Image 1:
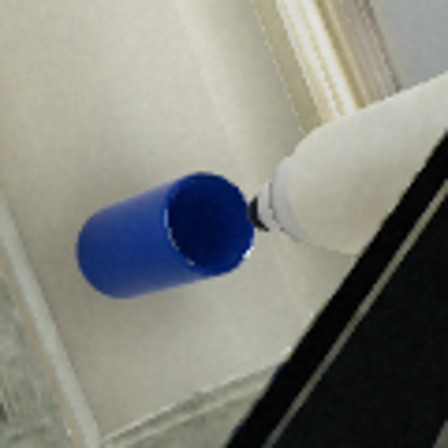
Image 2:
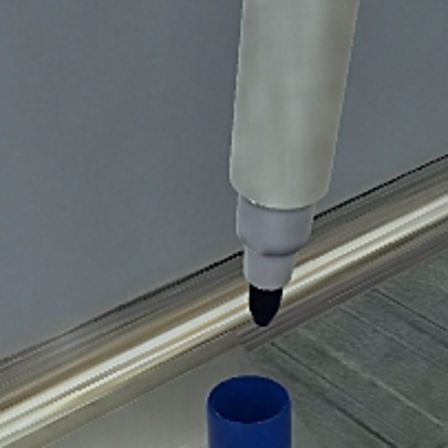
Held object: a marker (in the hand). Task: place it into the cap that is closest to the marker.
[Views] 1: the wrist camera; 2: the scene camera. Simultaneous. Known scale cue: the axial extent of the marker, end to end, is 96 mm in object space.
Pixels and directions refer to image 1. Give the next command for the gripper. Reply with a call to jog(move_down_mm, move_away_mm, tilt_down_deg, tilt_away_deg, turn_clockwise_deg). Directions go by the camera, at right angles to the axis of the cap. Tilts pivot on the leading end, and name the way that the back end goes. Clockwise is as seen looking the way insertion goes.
jog(-0.7, 1.8, 0, 8, 0)
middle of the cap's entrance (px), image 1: [209, 223]
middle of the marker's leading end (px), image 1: [254, 215]
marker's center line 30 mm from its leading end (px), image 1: [399, 171]
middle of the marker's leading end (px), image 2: [261, 324]
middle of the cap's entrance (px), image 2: [248, 399]
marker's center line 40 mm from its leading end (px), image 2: [300, 10]
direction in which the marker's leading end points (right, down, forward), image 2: [-0.08, 0.75, 0.66]
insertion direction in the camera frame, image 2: [0.01, 0.82, 0.58]
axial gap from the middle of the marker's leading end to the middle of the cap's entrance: 12 mm
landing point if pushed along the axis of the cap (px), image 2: [261, 404]
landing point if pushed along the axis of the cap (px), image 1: [196, 234]

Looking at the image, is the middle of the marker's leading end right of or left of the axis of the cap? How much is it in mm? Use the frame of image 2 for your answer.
right, 2 mm

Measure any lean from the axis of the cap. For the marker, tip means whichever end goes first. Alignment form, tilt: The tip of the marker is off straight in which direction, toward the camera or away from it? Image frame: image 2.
The tip is off straight by 6° away from the camera.

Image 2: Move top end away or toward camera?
away

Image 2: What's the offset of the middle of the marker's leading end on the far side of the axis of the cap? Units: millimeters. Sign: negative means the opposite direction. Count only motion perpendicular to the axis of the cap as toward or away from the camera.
-1
